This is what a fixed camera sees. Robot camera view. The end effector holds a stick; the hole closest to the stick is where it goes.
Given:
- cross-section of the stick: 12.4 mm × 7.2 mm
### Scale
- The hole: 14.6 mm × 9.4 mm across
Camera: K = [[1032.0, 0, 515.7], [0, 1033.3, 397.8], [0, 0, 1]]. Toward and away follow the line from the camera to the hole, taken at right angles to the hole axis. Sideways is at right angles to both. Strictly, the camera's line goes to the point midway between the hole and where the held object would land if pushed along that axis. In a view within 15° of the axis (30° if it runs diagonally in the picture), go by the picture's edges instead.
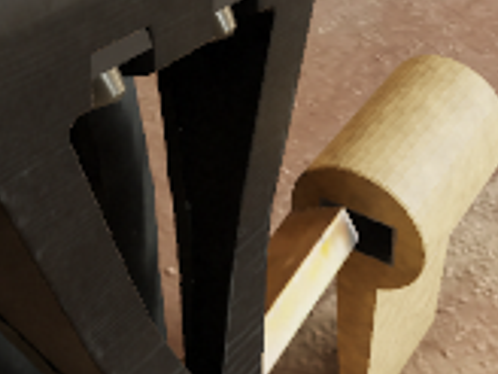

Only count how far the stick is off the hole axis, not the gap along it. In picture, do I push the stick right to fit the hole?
Yes

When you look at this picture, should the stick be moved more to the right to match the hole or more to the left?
right

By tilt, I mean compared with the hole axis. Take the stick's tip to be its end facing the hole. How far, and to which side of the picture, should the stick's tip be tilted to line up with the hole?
3° to the right

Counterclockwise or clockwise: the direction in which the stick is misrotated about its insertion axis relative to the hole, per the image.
counterclockwise

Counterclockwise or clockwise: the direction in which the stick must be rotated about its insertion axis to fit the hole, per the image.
clockwise
